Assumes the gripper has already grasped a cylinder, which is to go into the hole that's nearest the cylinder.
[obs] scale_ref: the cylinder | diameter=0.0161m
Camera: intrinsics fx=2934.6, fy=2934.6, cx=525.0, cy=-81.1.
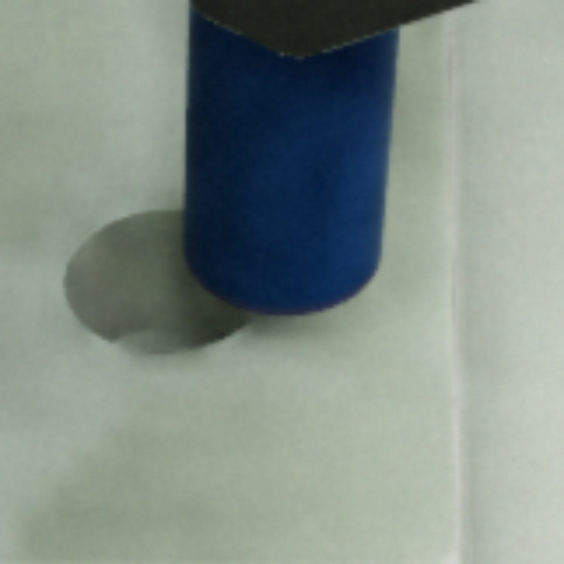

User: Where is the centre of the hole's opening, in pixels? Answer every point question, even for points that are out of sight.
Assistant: (168, 277)
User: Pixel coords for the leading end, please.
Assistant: (282, 250)
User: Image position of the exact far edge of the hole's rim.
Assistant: (168, 208)
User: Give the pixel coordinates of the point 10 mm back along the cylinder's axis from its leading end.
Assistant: (287, 157)
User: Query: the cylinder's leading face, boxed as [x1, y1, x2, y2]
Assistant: [182, 183, 381, 320]
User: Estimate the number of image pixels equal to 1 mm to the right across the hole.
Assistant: 12.3
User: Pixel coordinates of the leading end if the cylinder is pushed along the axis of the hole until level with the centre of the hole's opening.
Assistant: (282, 290)
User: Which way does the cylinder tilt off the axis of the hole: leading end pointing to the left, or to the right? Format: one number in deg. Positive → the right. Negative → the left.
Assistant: -3
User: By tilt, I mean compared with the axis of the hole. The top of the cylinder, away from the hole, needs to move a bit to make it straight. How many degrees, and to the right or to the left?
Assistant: 3° to the left
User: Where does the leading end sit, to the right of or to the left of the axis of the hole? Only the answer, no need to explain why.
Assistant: Right
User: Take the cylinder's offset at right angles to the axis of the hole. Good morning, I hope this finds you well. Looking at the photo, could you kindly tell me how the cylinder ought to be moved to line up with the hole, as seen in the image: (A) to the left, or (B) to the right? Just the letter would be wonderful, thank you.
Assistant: A
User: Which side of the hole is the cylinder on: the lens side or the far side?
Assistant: the lens side
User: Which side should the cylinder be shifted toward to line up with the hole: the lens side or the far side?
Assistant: the far side
